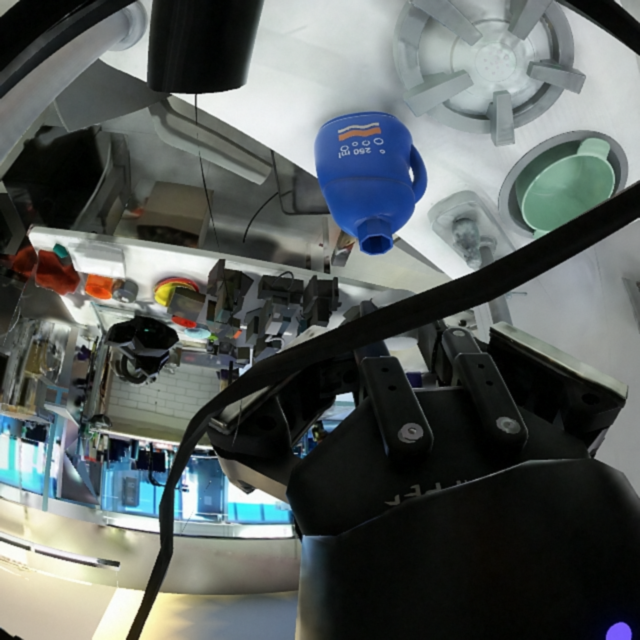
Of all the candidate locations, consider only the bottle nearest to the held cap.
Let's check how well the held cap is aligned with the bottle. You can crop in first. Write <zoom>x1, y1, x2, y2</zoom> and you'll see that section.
<zoom>270, 210, 470, 410</zoom>
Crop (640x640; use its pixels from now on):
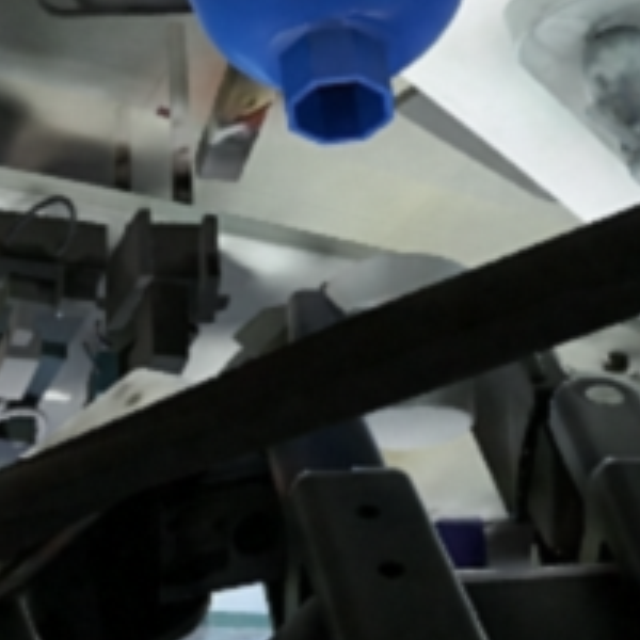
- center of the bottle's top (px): x=340, y=111
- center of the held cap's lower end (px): x=401, y=290
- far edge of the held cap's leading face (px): x=404, y=325
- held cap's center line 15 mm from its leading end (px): x=409, y=377
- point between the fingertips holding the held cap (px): x=397, y=337
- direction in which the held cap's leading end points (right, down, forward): [0.02, -0.91, 0.42]

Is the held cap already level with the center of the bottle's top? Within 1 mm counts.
no
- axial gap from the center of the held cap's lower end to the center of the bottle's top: 34 mm
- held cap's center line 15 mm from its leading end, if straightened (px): x=412, y=377
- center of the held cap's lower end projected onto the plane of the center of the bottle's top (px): x=376, y=118

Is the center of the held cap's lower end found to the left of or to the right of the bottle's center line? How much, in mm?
6 mm right

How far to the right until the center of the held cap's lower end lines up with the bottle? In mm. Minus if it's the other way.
-6

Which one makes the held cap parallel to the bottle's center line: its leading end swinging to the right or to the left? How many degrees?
2 degrees left

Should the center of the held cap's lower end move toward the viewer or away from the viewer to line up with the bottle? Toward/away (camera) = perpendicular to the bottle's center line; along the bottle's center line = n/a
toward

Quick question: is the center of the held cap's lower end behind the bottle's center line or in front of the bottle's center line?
behind
